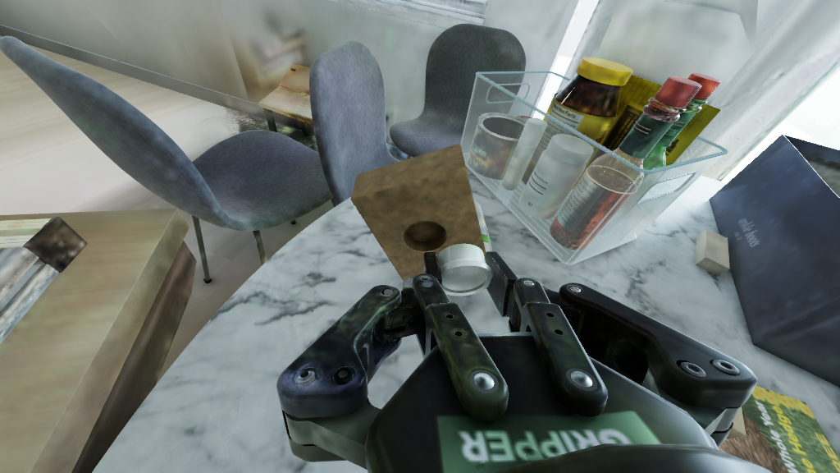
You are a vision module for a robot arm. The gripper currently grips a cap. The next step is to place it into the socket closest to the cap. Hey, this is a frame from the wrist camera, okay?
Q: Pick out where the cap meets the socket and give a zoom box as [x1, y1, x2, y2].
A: [330, 150, 530, 350]
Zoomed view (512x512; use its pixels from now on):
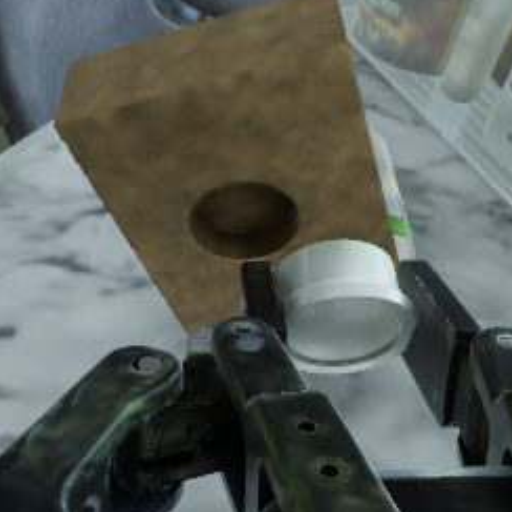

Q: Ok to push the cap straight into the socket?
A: Not yet. Swing the cap's rear end 5° closer to the camera, pivoting on its leading end. Shift the cap 21.6 mm left and 7.7 mm farther from the camera. Then push it straight in.

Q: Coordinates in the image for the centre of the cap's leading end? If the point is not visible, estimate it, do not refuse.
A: [332, 276]

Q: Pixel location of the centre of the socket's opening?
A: [243, 222]

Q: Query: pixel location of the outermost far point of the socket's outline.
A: [249, 259]

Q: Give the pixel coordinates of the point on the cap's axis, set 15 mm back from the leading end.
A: [341, 331]

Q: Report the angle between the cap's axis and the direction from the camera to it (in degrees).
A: 56°

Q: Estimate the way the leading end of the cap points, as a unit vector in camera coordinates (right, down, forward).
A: [-0.03, -0.77, 0.64]

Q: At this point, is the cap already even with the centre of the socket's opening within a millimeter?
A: No

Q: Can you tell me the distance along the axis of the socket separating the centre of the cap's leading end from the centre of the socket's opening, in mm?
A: 27.7 mm

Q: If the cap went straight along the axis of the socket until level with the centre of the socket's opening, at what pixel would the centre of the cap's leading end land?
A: [321, 195]

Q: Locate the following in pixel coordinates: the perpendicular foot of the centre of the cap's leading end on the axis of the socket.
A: [246, 302]
